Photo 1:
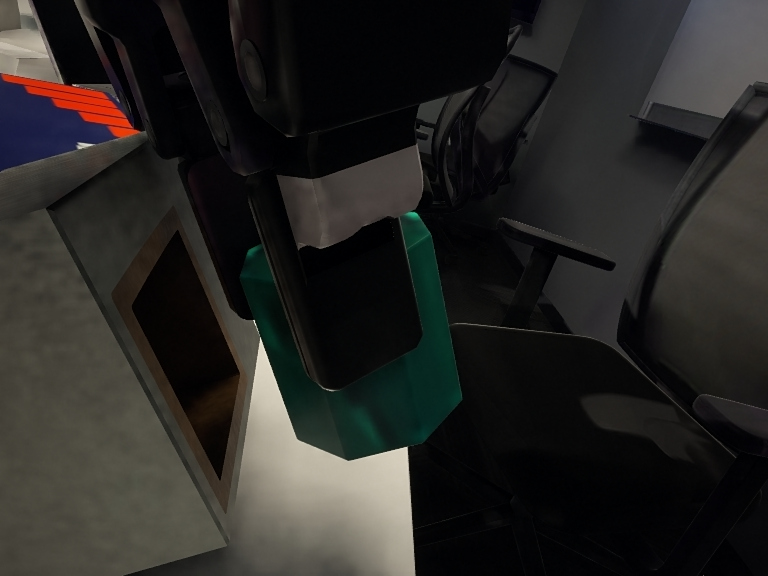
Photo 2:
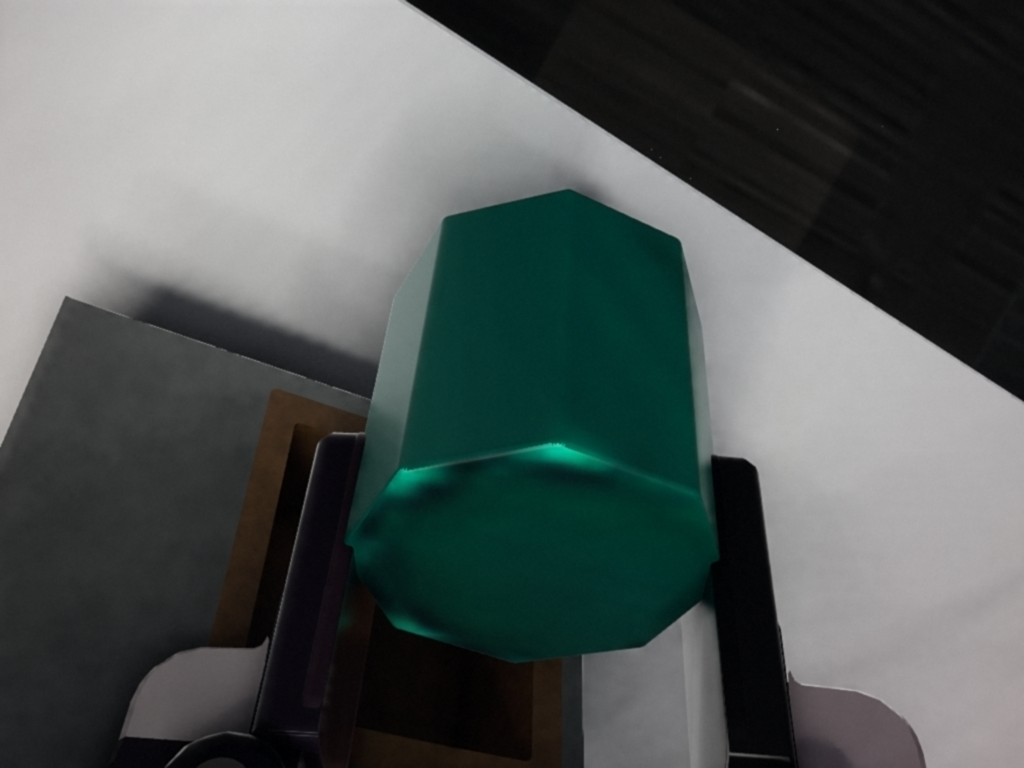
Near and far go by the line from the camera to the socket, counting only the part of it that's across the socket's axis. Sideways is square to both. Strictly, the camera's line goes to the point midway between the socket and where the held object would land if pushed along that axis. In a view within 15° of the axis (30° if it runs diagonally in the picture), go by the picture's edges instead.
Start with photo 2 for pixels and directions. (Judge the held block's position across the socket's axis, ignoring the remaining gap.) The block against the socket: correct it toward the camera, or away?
toward the camera

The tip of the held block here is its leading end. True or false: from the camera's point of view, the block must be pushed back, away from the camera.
False

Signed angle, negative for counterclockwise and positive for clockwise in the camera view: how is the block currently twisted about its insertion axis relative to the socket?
3°

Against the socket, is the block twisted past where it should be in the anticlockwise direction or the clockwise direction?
clockwise
